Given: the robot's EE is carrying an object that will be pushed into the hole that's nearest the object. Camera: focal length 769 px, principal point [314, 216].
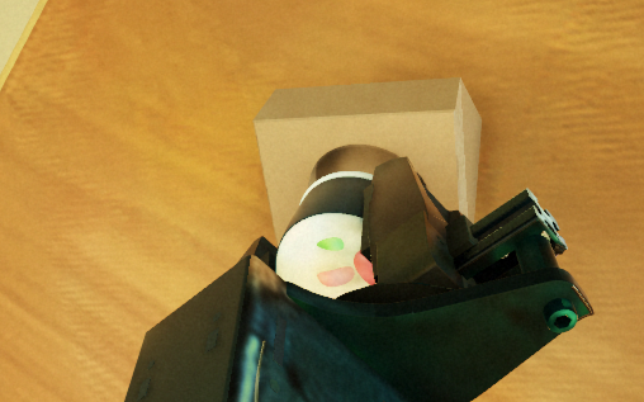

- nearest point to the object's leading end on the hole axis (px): [359, 226]
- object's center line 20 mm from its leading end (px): [349, 262]
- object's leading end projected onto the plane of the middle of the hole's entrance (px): [367, 201]

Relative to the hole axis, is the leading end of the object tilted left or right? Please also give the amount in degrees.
left, 1°

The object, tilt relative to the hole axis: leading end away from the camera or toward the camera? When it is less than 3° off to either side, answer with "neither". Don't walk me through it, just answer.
away

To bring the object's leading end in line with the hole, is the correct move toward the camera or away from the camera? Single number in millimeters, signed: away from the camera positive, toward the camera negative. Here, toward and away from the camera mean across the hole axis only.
-0.2
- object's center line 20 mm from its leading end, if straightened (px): [345, 268]
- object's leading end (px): [359, 227]
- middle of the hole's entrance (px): [368, 200]
